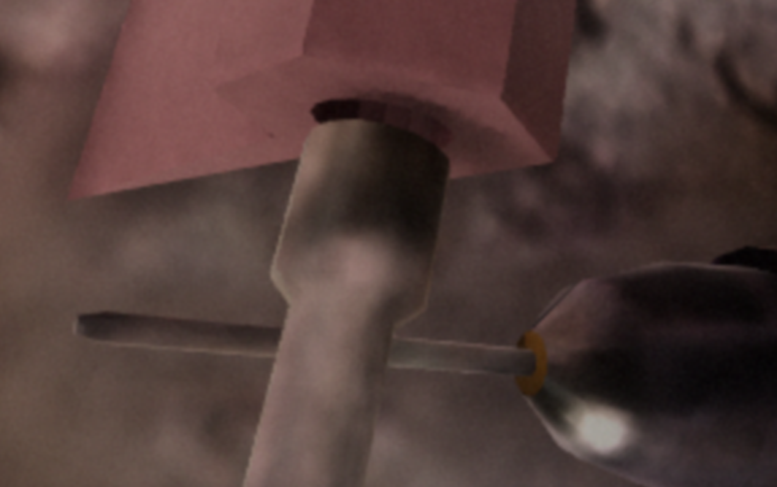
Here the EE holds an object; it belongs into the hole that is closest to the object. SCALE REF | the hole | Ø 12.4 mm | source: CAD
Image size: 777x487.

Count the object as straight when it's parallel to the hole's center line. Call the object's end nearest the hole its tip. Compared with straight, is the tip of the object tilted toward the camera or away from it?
The tip is tilted 9° away from the camera.
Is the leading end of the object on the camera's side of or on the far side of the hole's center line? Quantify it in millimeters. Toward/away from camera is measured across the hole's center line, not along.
4.6 mm to the camera's side
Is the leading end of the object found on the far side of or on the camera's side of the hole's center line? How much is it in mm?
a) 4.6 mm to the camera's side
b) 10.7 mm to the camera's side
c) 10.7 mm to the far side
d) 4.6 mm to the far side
a
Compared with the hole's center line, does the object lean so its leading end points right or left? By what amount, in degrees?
1 deg right
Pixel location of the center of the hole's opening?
(382, 125)
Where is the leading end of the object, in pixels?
(378, 155)
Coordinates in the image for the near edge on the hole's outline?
(386, 102)
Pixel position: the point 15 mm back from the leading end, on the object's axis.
(336, 341)
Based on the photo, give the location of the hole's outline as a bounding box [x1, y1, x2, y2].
[309, 98, 454, 149]
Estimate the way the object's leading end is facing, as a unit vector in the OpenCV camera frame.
[0.19, -0.80, 0.57]
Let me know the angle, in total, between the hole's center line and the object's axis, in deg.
9
